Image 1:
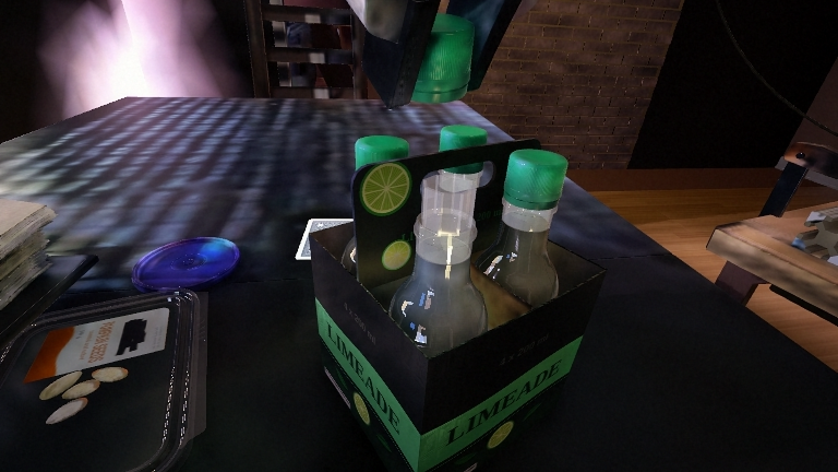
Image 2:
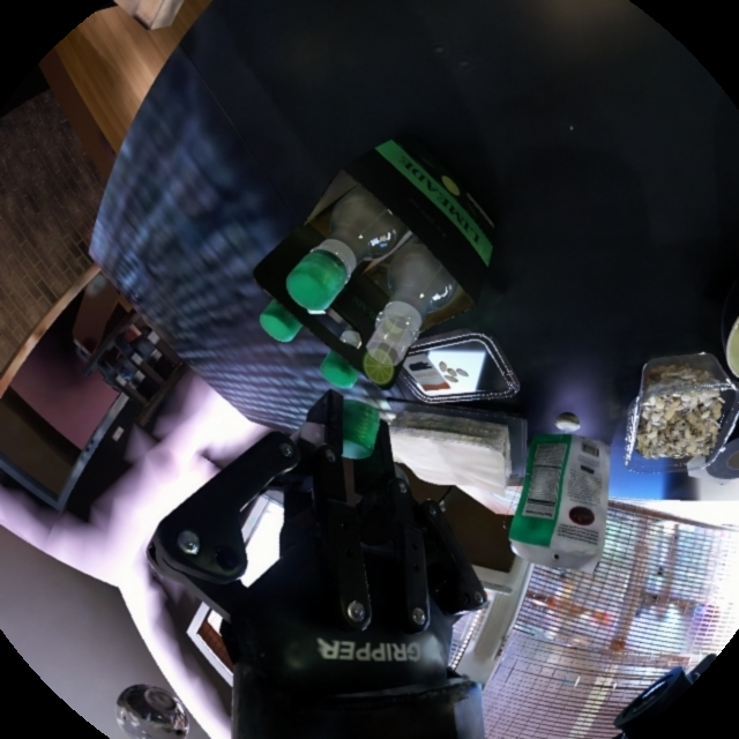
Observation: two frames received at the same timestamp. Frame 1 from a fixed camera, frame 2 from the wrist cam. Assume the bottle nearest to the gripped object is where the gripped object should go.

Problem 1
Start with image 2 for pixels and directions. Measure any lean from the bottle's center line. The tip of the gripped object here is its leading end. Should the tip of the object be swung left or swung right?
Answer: It should be swung right.
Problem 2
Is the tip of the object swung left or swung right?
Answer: It's swung left.
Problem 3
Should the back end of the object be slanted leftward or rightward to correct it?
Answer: It should be slanted leftward.
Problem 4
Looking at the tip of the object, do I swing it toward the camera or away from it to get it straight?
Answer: Toward
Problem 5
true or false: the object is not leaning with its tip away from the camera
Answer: false
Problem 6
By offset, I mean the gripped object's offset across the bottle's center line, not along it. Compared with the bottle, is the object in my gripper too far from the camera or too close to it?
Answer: It's too far from the camera.
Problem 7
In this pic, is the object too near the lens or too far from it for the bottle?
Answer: Too far
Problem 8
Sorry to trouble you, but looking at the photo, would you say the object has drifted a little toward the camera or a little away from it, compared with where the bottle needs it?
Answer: away
